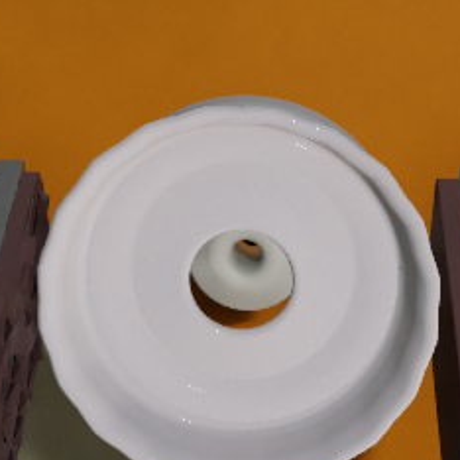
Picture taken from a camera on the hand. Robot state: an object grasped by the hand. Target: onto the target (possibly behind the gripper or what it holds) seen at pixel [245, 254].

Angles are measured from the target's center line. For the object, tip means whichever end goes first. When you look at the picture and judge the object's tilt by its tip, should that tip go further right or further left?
The tip should go further right.

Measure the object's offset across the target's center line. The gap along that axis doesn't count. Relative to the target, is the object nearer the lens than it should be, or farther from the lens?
Nearer

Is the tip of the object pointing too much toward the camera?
No

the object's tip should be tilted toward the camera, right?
yes
